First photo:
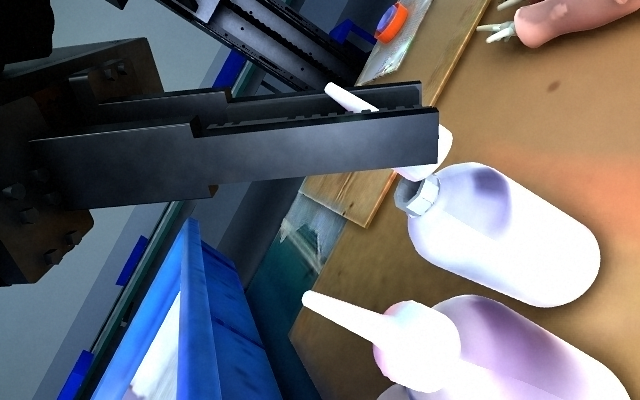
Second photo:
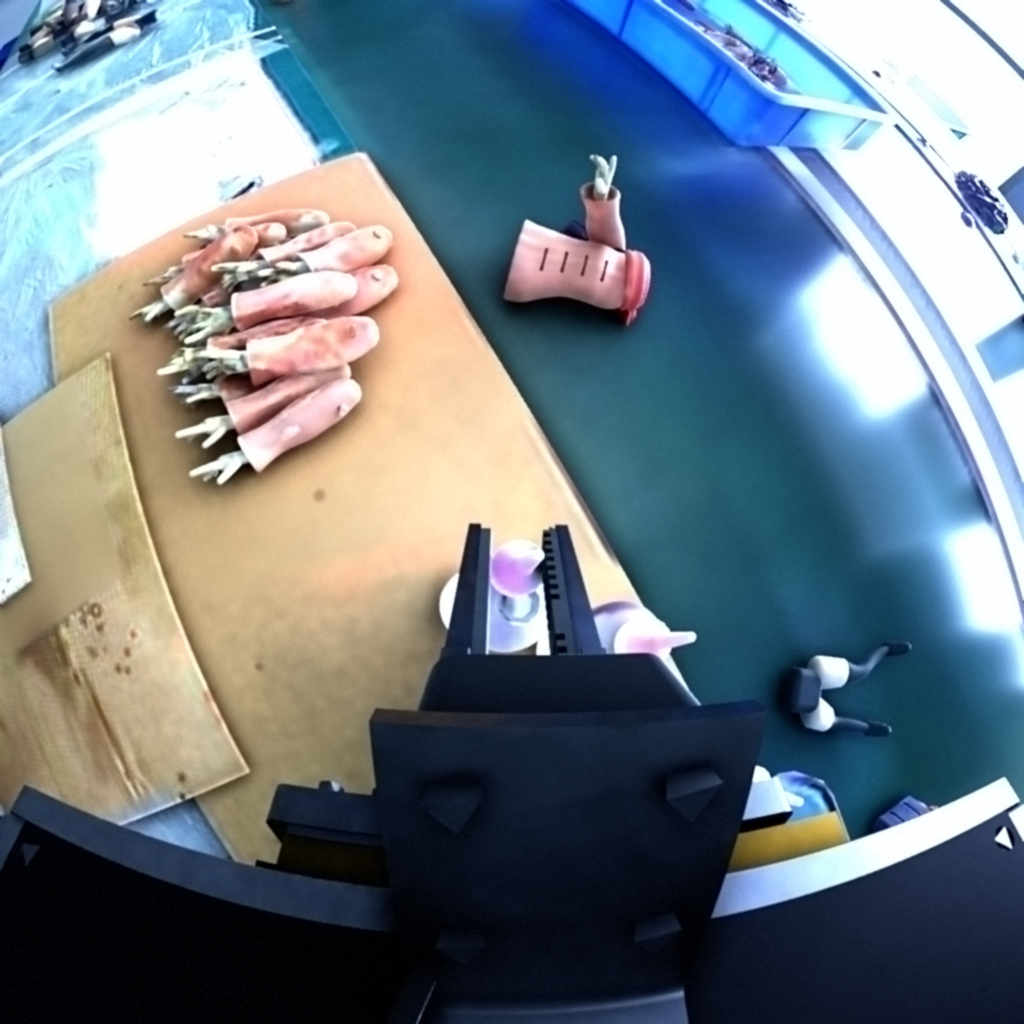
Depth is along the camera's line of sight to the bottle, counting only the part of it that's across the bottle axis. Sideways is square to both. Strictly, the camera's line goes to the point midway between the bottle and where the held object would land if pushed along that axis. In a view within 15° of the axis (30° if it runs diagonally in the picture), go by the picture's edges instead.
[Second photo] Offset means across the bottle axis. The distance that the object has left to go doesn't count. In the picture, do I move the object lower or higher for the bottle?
Move it lower in the picture.
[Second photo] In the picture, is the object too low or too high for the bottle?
It's too high in the picture.
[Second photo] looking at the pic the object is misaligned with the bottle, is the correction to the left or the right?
to the right
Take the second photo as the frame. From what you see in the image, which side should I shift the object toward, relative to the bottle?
The right
